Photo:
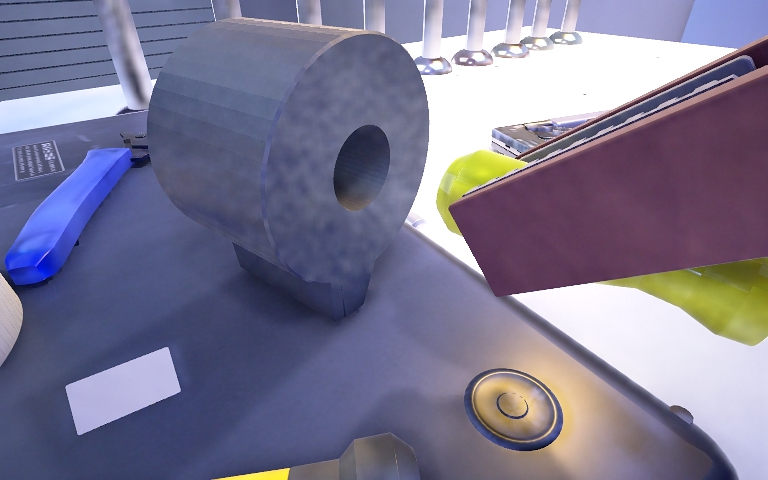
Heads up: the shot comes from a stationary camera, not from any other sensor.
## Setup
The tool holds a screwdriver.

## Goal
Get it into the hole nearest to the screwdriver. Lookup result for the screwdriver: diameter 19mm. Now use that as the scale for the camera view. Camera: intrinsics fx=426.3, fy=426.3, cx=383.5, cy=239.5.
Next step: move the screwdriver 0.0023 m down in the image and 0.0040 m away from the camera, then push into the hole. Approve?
No. That move goes the wrong way. Tilt the screwdriver's back end 3° up in the image, pivoting on its leading end. Shift the screwdriver 0.0023 m down in the image and 0.0040 m toward the camera. Then push it straight in.
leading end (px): (451, 185)
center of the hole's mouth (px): (363, 169)
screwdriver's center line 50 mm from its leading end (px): (717, 285)
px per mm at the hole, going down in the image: 4.3
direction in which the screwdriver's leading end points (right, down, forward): [-0.78, -0.39, 0.48]
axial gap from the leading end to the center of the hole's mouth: 0.0213 m
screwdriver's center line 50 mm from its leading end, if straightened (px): (726, 268)
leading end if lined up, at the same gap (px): (440, 193)
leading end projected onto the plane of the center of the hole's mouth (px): (375, 162)
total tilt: 4°
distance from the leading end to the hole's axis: 0.0046 m
